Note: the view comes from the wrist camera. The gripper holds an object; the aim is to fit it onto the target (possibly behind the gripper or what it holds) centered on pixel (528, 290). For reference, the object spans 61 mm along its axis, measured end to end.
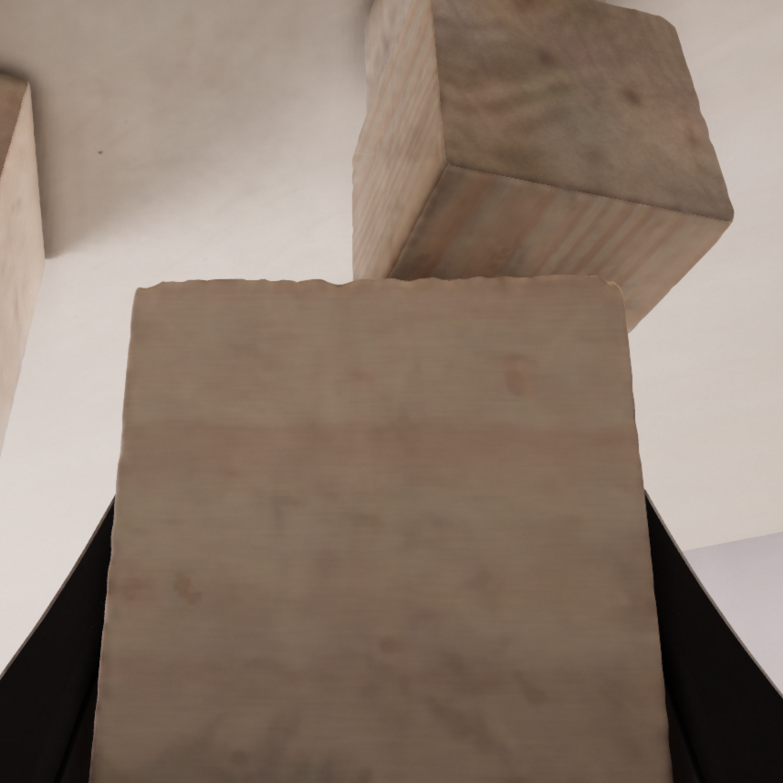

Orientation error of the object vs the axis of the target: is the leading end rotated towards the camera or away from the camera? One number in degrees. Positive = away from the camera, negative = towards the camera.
-15.0

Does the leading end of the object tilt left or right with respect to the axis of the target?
Right

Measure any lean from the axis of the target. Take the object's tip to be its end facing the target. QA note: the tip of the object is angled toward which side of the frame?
Right

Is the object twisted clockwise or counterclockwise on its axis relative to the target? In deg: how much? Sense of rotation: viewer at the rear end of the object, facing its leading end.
17.7 deg counterclockwise

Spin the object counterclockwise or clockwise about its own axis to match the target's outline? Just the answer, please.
Clockwise

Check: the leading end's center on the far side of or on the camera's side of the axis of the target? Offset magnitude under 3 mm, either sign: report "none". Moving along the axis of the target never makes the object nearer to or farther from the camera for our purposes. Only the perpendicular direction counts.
Camera's side

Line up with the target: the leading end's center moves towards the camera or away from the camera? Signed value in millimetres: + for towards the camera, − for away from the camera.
-10

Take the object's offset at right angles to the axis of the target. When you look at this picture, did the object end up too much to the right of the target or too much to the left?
left

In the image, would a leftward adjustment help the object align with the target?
No
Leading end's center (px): (376, 347)
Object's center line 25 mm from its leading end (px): (377, 511)
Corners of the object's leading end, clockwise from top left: (128, 278), (623, 272), (542, 393), (216, 395)
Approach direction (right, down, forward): [0.00, -0.83, 0.56]
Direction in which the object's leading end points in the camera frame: [0.00, -0.95, 0.32]
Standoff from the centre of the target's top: 15 mm
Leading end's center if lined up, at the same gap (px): (539, 367)
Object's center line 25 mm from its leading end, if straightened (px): (380, 499)
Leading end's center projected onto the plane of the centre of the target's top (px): (374, 268)
